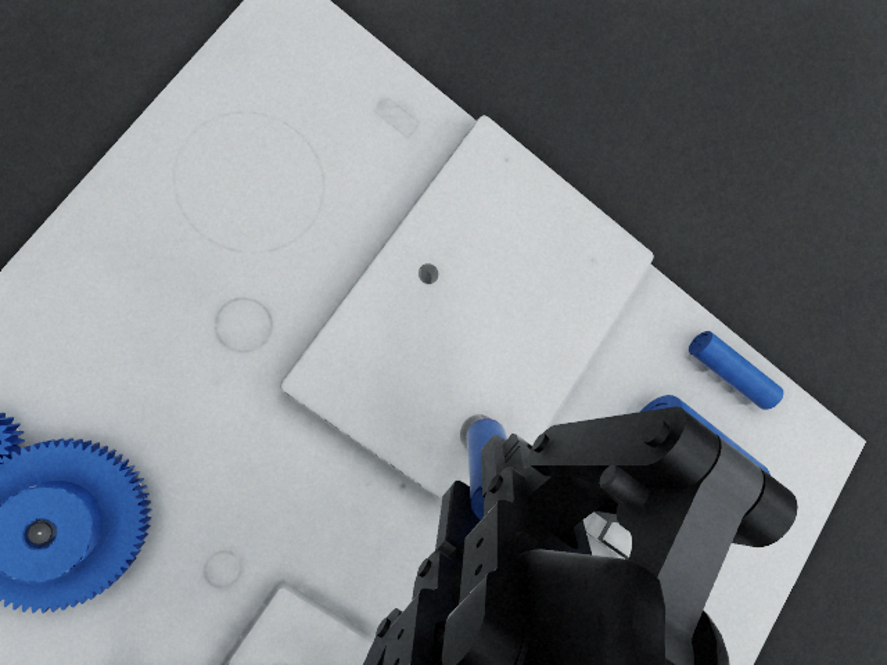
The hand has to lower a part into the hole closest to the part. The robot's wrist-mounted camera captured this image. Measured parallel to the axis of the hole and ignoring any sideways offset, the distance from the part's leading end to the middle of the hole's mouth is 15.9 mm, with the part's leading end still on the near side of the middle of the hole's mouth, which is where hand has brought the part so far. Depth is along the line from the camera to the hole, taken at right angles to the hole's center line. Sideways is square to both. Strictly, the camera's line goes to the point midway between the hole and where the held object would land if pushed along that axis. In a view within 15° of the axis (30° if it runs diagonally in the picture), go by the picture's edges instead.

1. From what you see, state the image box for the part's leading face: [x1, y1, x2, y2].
[466, 417, 505, 454]
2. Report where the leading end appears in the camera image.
[486, 436]
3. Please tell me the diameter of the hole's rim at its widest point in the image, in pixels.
39 px
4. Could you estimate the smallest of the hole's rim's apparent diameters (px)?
37 px
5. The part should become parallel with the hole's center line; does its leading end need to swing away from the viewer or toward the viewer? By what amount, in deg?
Can't tell exactly from this view: probably between 15° toward and 13° away. A closer look or another angle would help.
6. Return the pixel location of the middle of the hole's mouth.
[479, 434]
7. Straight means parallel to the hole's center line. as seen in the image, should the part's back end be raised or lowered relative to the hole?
it should be raised.
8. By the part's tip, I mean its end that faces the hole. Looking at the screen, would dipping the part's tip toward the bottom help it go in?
Yes
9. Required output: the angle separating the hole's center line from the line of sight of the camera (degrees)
18°
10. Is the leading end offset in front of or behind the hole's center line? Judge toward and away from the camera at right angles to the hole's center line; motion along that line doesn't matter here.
in front
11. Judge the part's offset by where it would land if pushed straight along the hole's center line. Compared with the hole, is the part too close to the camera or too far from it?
Too close
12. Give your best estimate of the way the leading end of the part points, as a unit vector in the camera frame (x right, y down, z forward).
[0.00, -0.25, 0.97]
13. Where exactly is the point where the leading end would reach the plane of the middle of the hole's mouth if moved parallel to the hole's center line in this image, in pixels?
[474, 431]
